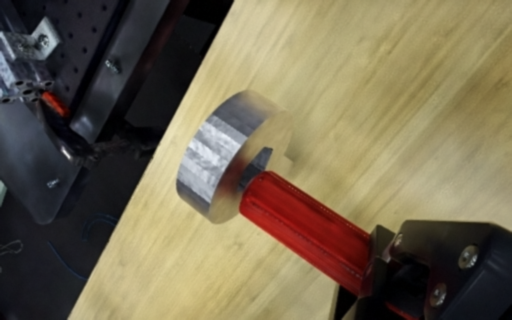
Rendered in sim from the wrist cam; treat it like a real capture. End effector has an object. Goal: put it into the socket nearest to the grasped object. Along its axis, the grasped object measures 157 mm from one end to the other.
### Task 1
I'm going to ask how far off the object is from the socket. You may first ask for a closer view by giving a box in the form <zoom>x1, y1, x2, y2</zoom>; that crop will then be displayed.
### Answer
<zoom>140, 60, 380, 300</zoom>
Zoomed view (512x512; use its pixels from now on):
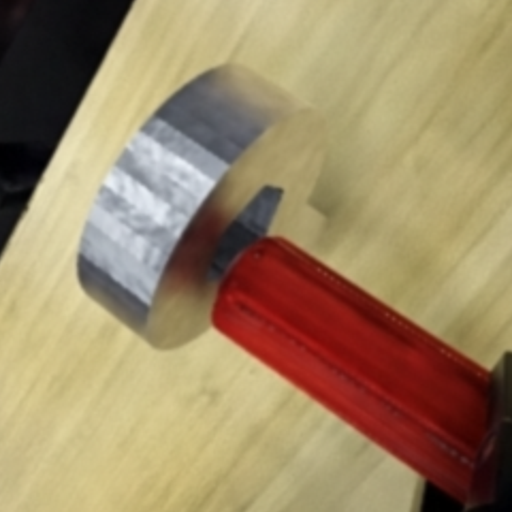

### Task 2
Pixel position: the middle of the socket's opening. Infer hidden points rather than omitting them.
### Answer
(245, 234)

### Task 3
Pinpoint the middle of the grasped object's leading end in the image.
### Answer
(230, 269)

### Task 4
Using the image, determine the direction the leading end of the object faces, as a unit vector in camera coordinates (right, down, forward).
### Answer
[-0.81, -0.52, 0.28]

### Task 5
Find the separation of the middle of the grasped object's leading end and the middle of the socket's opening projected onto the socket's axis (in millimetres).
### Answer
1.2 mm

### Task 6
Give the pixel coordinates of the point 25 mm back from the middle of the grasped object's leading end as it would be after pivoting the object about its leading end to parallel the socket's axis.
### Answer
(313, 329)

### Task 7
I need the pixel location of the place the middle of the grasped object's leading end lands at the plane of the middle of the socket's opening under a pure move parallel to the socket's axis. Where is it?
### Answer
(226, 266)

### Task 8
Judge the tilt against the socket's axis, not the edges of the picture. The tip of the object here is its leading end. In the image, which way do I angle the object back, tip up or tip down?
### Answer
Tip up

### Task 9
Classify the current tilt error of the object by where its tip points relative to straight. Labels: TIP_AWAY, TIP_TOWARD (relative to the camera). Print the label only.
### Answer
TIP_TOWARD

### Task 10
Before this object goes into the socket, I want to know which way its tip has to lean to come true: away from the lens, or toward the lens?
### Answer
Away from the lens
